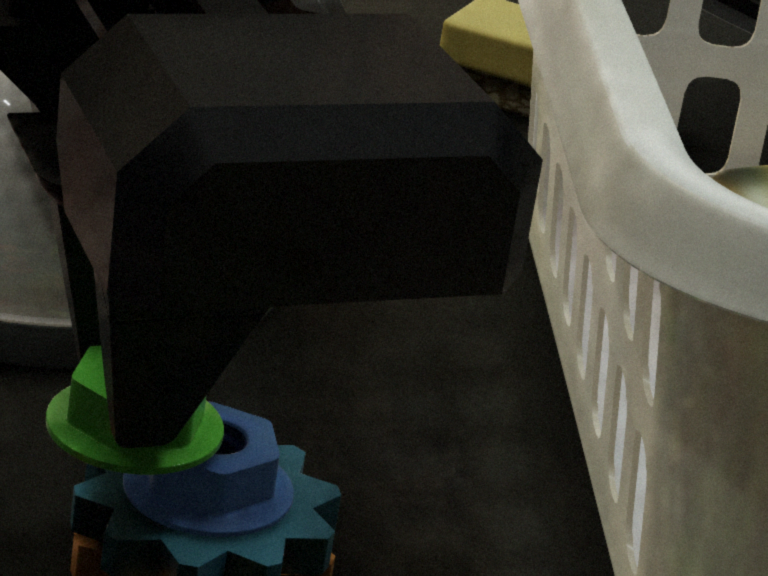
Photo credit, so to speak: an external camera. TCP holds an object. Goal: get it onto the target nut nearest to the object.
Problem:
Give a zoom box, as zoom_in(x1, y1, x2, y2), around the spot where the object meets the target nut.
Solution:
zoom_in(0, 126, 450, 576)
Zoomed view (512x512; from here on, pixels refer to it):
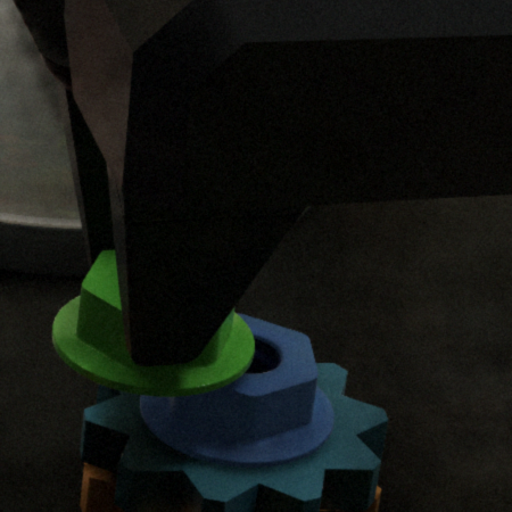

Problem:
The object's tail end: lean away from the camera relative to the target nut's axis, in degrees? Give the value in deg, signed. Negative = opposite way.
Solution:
0.2

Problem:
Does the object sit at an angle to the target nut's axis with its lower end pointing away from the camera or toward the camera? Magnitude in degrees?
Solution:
toward, 0.2 degrees

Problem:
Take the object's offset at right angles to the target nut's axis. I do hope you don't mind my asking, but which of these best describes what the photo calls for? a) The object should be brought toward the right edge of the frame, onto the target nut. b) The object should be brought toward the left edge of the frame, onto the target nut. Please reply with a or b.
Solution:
a

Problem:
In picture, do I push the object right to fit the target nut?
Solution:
Yes

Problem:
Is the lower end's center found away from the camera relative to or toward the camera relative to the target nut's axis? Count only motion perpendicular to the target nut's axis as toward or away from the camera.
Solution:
toward

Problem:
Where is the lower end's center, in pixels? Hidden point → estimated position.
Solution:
(153, 344)

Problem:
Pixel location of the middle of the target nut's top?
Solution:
(244, 352)

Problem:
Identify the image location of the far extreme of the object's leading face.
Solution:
(161, 294)

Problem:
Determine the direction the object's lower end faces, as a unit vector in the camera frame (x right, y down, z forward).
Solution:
[-0.16, 0.88, 0.44]

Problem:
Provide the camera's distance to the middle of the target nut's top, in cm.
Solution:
41.0 cm

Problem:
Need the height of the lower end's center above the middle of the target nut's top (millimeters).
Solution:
3 mm

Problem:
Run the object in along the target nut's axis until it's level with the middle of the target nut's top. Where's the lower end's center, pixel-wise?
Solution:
(151, 357)
